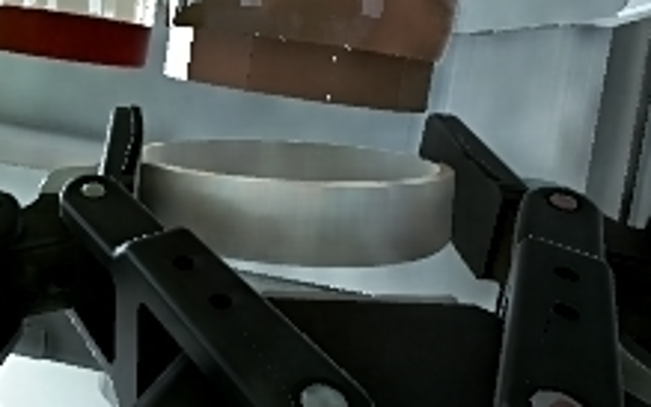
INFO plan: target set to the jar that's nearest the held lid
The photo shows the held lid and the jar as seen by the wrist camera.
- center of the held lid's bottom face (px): (284, 156)
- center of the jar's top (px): (290, 91)
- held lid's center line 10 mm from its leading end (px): (283, 197)
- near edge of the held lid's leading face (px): (280, 182)
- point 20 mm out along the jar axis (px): (278, 165)
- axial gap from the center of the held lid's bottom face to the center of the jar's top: 14.9 mm
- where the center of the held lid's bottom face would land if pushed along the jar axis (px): (293, 95)
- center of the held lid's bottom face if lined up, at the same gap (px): (281, 146)

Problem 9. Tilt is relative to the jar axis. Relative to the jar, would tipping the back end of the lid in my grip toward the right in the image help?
No

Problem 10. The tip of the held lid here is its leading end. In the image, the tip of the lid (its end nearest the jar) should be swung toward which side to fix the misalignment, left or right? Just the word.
right
